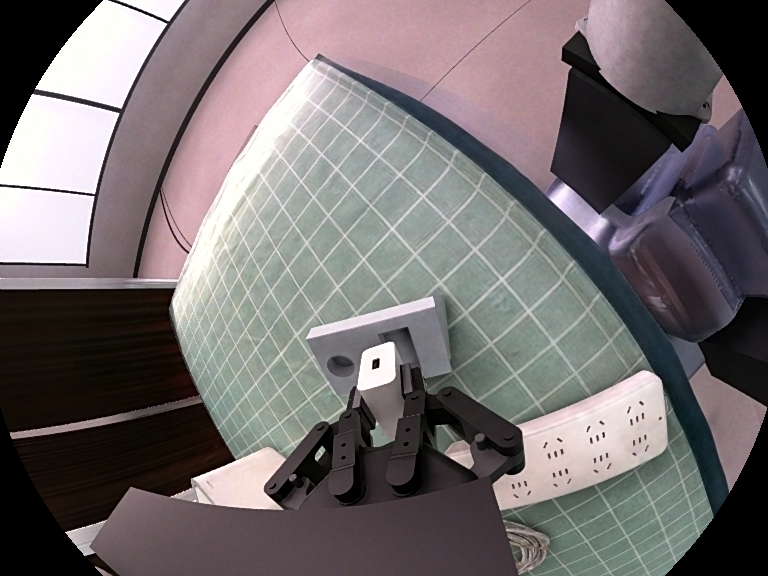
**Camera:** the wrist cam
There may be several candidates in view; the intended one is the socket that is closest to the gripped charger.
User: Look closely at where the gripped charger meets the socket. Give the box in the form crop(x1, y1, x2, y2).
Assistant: crop(310, 220, 500, 410)
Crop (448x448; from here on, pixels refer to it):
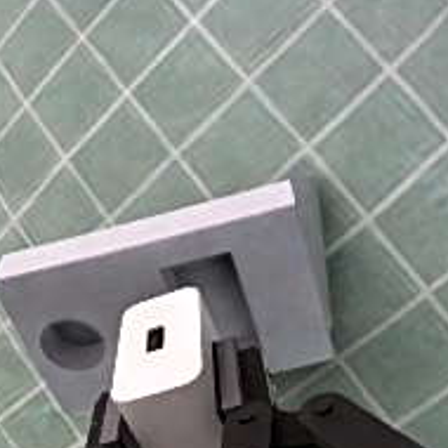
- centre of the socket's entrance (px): (214, 314)
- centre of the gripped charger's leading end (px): (188, 354)
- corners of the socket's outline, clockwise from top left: (159, 268), (230, 250), (265, 355), (200, 370)
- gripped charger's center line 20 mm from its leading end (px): (188, 390)
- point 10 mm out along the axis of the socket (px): (214, 331)
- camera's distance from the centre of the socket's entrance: 24.2 cm
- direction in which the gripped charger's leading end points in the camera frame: [0.01, -0.31, 0.95]
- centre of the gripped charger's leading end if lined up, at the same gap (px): (214, 356)
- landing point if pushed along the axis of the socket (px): (190, 312)
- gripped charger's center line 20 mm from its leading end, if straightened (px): (186, 394)
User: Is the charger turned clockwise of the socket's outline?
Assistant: No.
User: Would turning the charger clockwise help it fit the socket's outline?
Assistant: Yes.
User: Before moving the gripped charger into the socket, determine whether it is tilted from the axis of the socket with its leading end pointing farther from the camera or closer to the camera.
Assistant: farther
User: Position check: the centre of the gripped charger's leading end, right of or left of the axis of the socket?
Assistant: left
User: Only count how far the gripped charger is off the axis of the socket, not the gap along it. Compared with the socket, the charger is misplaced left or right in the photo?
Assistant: Left
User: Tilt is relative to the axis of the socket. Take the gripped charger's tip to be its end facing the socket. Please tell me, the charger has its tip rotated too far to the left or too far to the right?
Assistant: Too far to the left.
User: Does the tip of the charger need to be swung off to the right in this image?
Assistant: Yes.
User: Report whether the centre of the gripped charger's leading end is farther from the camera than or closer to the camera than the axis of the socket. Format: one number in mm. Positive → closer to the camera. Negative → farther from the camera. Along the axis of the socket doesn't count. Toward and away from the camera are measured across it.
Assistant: 1
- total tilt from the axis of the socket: 6°
